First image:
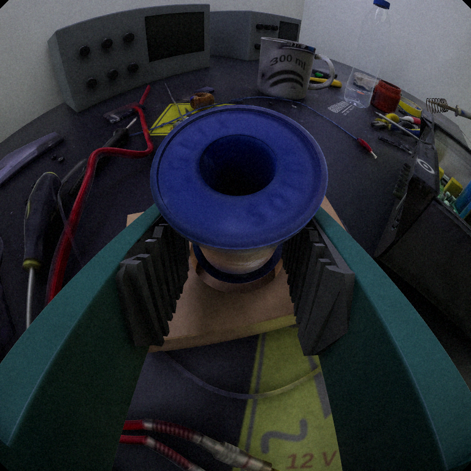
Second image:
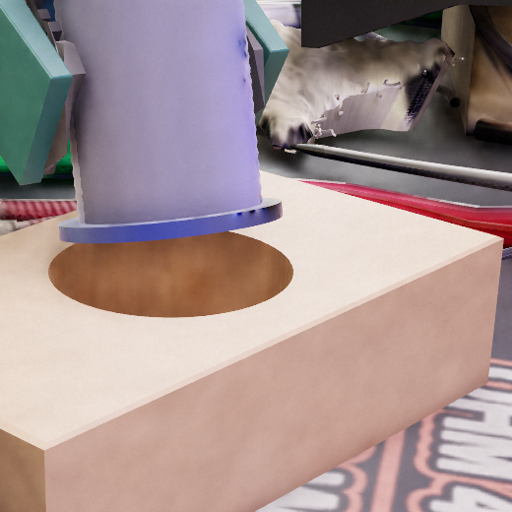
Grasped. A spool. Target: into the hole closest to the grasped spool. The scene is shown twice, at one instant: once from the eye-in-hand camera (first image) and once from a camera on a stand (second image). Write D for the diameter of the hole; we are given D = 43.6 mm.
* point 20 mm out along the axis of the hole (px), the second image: [170, 160]
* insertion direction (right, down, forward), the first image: [-0.04, 0.58, 0.81]
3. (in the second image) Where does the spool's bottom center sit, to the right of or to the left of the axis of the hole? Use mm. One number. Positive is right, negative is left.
0.0
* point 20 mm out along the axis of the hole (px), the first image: [239, 221]
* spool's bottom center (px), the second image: [169, 226]
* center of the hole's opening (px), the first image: [237, 249]
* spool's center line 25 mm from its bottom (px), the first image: [238, 213]
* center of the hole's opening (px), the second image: [169, 268]
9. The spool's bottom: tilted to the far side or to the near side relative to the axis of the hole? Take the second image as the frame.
near side
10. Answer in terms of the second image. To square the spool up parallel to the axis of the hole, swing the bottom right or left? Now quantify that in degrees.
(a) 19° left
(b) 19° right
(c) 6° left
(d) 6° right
c
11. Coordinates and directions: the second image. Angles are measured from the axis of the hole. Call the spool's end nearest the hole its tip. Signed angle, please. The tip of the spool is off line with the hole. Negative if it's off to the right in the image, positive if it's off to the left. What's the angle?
-6°
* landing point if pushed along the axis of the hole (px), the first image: [237, 248]
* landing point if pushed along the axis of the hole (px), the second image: [169, 268]
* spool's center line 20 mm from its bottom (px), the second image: [159, 111]
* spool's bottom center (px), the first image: [238, 238]
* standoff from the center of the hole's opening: 8.1 mm
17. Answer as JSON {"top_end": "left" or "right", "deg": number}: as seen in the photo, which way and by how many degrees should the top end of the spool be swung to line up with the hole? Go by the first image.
{"top_end": "right", "deg": 2}
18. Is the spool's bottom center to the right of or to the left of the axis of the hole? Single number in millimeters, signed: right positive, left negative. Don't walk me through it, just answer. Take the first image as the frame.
0.1
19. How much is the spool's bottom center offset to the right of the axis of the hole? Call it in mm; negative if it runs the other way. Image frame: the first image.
0.1
